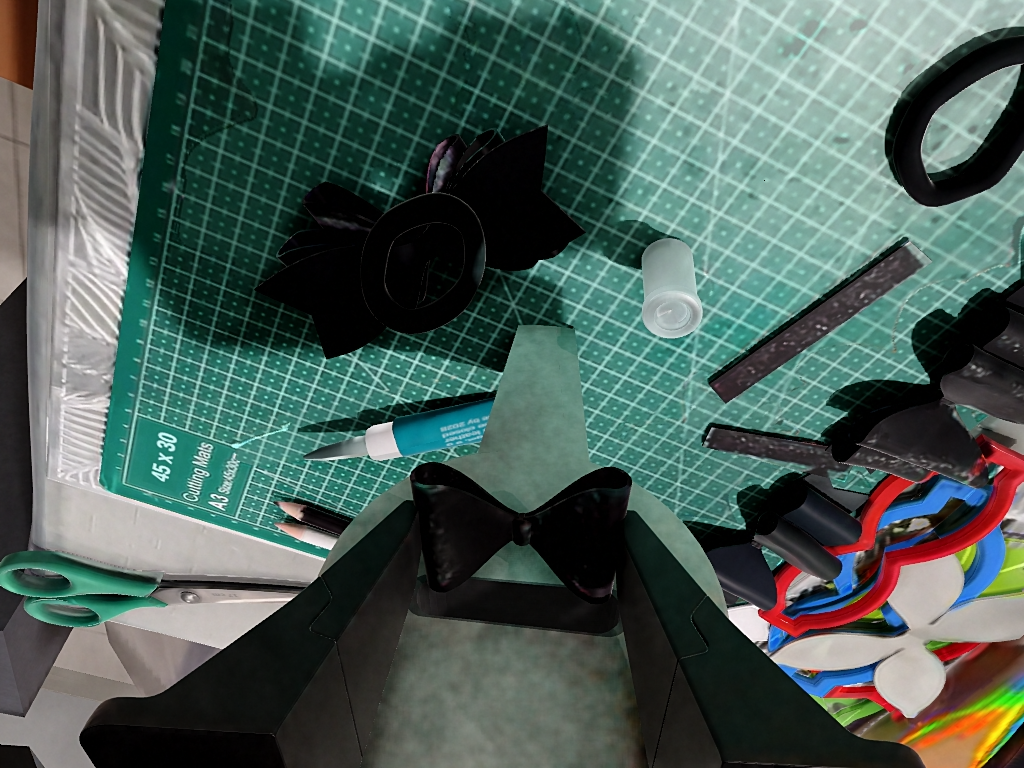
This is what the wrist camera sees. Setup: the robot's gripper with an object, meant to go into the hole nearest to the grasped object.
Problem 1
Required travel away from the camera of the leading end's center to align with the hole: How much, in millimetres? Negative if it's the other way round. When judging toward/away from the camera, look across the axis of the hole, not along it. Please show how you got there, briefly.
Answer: Leading end at (518, 586), hole at (518, 604)
Gap along the axis ≈ 1.3 mm
Pushed straight in, it lands at (518, 589)
Its miss has a component of 14.2 px further from the camera
Scale that way ≈ 3.71 px/mm
Offset = 14.2 / 3.71 = 3.8 mm
=> -3.8
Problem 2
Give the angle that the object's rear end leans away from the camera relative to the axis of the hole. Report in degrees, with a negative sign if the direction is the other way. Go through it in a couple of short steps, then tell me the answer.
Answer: If it were straight, the object would be seen about 32° from end-on
It's seen about 44° from end-on
Its rear end leans 44 - 32 = 12° further from the camera, so its leading end points nearer to the camera
=> 12
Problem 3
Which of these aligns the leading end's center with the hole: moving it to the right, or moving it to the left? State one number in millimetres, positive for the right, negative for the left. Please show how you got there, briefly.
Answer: Leading end at (518, 586), hole at (518, 604)
Gap along the axis ≈ 1.3 mm
Pushed straight in, it lands at (518, 589)
Its miss has a component of 0.4 px to the left
Scale that way ≈ 4.15 px/mm
Offset = 0.4 / 4.15 = 0.1 mm
=> 0.1
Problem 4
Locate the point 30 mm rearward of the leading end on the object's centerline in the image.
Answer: (520, 489)
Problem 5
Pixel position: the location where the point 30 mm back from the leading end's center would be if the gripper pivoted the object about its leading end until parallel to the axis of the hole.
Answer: (519, 510)
